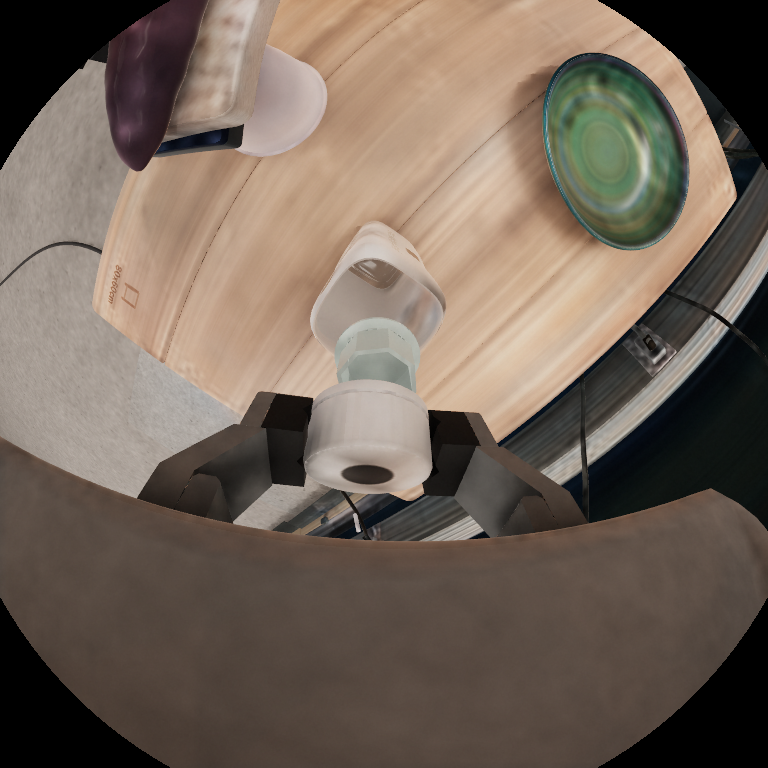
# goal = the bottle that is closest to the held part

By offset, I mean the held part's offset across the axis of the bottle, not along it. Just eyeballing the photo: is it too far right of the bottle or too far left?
It's too far left.
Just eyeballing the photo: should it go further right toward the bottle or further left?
It should go further right.
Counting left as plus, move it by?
-2.1 mm
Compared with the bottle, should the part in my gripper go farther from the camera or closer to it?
It should go farther from the camera.
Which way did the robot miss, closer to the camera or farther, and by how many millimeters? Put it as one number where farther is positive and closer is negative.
-0.7 mm
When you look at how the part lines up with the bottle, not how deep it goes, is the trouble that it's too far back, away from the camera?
No
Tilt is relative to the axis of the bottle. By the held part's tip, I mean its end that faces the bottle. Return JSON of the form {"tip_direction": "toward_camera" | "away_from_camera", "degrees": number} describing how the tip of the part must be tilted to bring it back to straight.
{"tip_direction": "away_from_camera", "degrees": 16}
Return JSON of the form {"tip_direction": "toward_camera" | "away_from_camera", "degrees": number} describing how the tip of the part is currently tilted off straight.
{"tip_direction": "toward_camera", "degrees": 16}
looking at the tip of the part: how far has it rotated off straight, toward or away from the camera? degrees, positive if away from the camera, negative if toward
-16°
